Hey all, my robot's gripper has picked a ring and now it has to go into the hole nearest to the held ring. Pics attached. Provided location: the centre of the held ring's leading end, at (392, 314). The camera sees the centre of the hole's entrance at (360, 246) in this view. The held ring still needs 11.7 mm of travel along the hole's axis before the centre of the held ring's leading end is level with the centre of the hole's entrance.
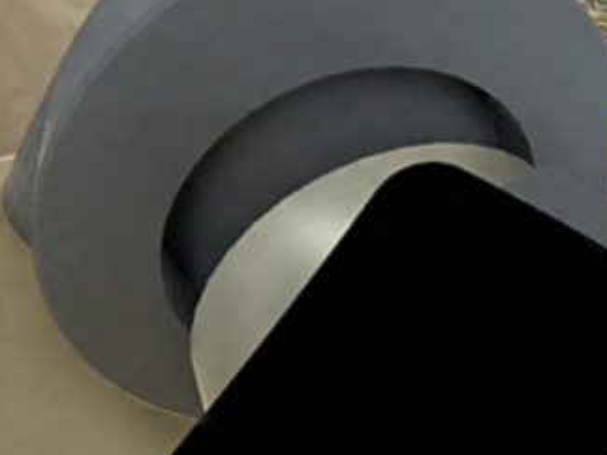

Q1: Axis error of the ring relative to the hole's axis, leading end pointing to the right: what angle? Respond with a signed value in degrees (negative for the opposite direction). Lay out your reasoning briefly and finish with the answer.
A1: Leading end at (392, 314)
10 mm back along its center line: (421, 369)
If it were straight, that would be at (419, 370)
The difference has a component of 2.4 px to the right
At about 7.77 px/mm, that's 2.4 / 7.77 = 0.3 mm
Its back end leans asin(0.3 / 10) = 2° that way, so its leading end points to the left
Answer: -2
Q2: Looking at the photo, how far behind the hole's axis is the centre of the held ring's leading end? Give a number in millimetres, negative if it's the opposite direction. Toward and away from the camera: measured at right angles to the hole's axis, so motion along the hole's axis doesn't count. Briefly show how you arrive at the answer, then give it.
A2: Leading end at (392, 314), hole at (360, 246)
Gap along the axis ≈ 11.7 mm
Pushed straight in, it lands at (365, 257)
Its miss has a component of 11.6 px away from the viewer
Scale that way ≈ 4.59 px/mm
Offset = 11.6 / 4.59 = 2.5 mm
Answer: +2.5
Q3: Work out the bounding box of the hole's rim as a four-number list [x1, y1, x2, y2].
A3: [160, 67, 534, 371]
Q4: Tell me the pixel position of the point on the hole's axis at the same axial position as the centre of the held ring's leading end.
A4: (387, 304)
